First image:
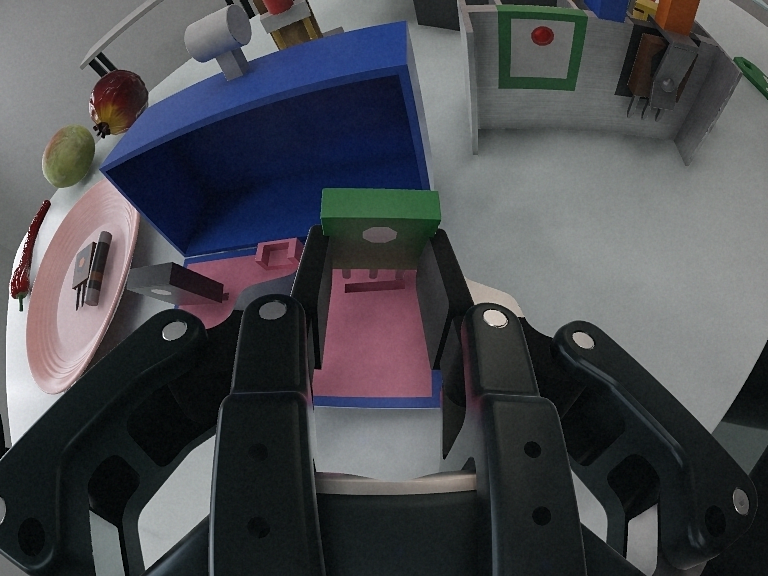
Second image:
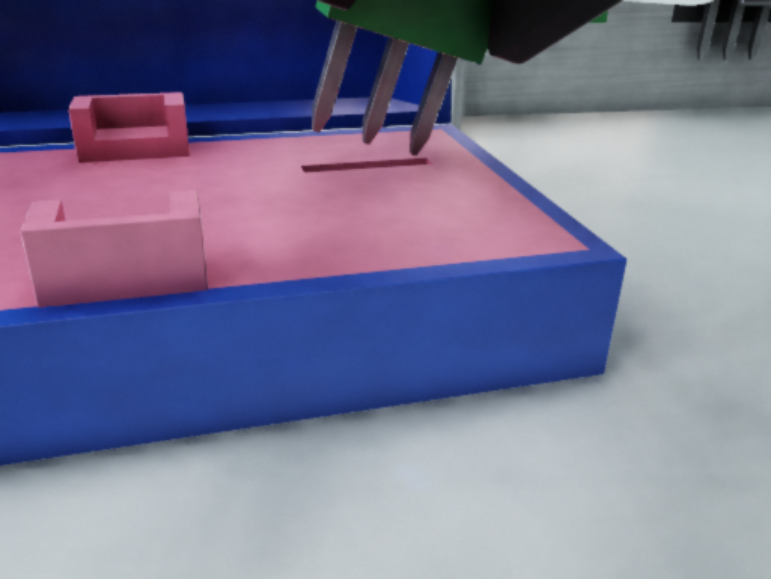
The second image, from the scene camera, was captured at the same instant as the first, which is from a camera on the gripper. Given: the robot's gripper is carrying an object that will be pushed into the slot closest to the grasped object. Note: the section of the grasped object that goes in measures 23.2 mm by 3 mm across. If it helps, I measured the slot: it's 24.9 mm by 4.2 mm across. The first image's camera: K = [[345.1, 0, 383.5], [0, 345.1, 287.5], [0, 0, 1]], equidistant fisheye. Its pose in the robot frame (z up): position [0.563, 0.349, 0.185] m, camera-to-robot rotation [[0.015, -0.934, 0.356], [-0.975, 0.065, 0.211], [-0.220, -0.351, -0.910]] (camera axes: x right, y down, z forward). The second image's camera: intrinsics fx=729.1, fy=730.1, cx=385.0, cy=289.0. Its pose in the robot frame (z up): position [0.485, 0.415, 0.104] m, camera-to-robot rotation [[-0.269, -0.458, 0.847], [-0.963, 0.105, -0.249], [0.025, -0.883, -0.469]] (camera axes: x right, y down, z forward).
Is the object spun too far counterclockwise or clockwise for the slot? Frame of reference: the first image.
Counterclockwise
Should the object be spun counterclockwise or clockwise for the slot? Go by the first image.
Clockwise
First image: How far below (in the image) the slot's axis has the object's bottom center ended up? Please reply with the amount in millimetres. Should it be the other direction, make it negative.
-2
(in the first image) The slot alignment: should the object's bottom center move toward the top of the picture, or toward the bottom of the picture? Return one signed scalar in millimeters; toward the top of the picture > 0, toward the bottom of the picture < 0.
-2
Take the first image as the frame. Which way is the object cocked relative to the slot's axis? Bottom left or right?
Left
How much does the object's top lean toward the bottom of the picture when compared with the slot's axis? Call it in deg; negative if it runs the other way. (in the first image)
2.3
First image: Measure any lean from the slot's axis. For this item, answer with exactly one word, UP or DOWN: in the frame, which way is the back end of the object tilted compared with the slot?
DOWN
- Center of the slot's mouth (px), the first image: x=374, y=286
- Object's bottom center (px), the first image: x=372, y=277
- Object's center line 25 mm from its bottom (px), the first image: x=375, y=251
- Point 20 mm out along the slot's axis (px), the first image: x=360, y=265
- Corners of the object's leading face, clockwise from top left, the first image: x=344, y=275, x=399, y=275, x=400, y=280, x=344, y=280
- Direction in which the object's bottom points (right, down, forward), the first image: [-0.07, 0.32, 0.94]
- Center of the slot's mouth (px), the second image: x=367, y=164
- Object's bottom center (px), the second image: x=365, y=143
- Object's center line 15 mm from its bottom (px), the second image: x=390, y=65
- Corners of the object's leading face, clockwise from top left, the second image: x=310, y=128, x=415, y=154, x=418, y=157, x=312, y=132
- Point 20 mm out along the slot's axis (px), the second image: x=369, y=54
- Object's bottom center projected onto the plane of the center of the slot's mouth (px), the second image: x=365, y=161
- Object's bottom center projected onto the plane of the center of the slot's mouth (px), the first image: x=374, y=281
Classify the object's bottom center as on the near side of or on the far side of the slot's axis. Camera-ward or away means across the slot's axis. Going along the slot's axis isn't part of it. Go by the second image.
Far side
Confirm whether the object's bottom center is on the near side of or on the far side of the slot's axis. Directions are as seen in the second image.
Far side
